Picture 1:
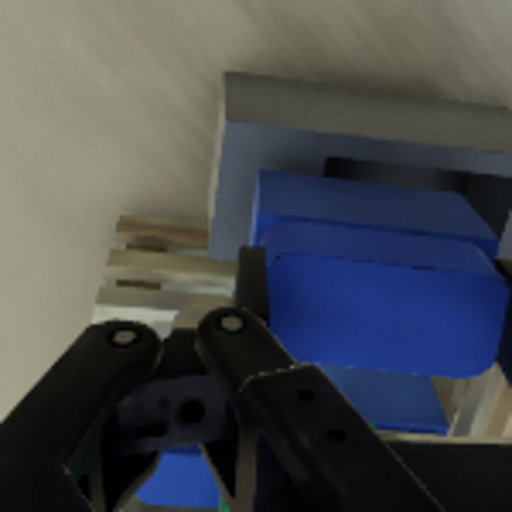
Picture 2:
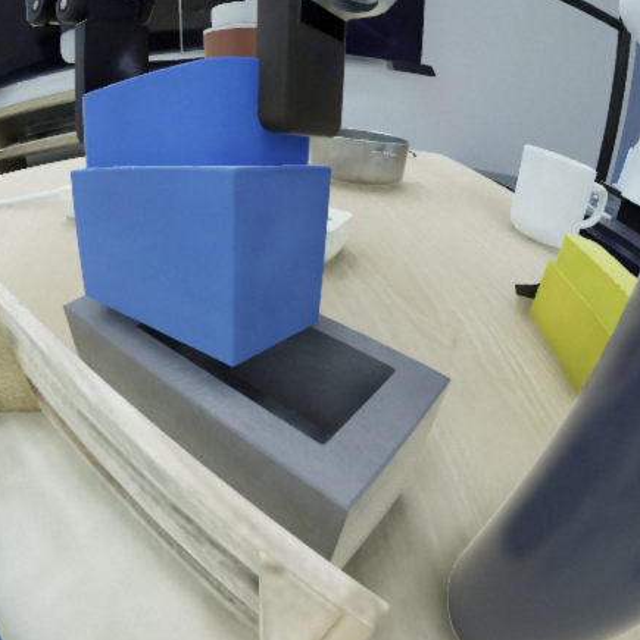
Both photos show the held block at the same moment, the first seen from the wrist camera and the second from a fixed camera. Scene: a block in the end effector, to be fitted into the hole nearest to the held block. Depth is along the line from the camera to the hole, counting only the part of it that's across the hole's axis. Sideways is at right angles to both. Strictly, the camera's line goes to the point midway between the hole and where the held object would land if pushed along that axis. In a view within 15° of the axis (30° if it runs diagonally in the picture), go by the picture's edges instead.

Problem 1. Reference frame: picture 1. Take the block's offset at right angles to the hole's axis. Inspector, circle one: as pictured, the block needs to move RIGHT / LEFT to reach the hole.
Right
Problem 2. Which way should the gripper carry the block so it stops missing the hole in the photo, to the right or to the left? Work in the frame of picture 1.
It should carry it to the right.
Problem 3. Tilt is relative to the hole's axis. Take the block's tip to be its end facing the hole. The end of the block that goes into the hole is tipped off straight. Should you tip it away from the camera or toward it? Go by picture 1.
toward
